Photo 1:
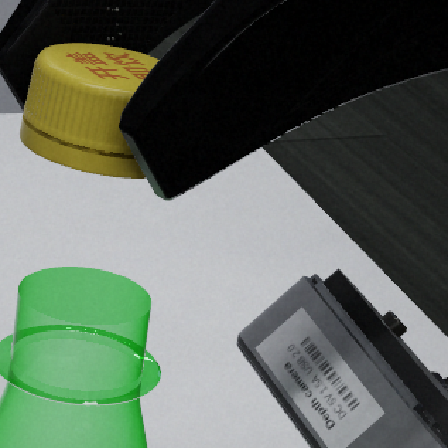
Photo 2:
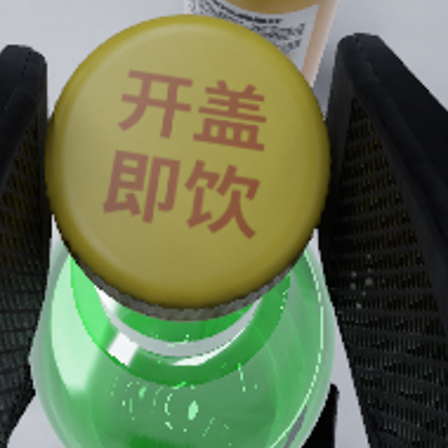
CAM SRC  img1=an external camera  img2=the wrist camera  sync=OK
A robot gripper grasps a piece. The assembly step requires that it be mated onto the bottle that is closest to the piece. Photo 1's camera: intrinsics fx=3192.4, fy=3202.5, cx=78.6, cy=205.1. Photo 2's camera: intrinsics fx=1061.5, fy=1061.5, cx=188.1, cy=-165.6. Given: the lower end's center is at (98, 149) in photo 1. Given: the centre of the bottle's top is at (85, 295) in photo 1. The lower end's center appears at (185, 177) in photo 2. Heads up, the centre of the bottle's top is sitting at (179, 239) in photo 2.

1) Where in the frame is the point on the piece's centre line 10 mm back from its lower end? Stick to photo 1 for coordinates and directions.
(108, 100)

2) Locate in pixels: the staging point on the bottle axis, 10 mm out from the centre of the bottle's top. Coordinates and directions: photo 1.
(90, 247)

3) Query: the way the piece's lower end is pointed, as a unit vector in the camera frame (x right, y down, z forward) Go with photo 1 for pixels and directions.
[-0.18, 0.93, 0.32]

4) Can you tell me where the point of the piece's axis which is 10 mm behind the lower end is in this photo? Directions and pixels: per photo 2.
(186, 161)

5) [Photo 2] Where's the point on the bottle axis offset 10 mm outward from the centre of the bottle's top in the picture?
(179, 222)

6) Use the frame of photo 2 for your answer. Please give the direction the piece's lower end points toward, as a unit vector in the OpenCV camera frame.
[-0.02, 0.45, 0.89]

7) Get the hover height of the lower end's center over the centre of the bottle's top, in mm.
30.2

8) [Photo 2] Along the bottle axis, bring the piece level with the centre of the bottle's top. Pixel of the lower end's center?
(184, 236)

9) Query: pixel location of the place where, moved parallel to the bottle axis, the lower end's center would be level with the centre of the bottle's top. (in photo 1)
(81, 294)

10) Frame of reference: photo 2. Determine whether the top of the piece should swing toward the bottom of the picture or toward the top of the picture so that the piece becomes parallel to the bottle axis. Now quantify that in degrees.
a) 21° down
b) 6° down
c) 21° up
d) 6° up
d

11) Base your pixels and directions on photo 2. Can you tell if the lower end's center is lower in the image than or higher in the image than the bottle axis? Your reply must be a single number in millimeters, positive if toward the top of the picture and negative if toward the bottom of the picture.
0.4

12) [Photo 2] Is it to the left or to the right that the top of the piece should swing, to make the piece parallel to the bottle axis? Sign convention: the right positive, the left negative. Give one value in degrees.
-1

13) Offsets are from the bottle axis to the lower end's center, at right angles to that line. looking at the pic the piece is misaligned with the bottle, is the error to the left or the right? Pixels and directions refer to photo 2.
to the right

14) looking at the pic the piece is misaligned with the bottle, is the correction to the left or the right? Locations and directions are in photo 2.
to the left

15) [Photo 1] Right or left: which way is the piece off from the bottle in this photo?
It's off to the left.

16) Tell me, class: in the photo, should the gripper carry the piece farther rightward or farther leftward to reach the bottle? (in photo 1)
It should carry it farther rightward.
